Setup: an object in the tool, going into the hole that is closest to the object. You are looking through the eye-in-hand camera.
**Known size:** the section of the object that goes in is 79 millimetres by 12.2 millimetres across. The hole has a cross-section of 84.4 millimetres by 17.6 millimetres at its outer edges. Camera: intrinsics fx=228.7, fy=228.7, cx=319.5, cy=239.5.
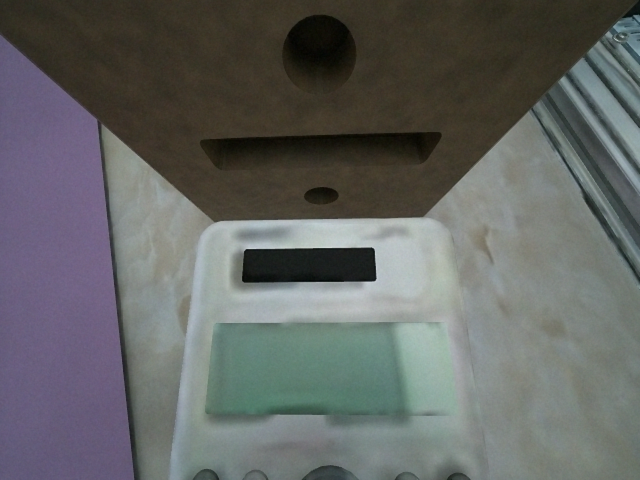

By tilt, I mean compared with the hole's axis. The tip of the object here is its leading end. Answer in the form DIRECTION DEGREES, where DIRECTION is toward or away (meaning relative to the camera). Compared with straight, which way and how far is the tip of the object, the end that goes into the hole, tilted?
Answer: toward 5

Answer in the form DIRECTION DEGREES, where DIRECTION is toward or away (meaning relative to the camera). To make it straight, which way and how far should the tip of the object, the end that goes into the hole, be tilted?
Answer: away 5
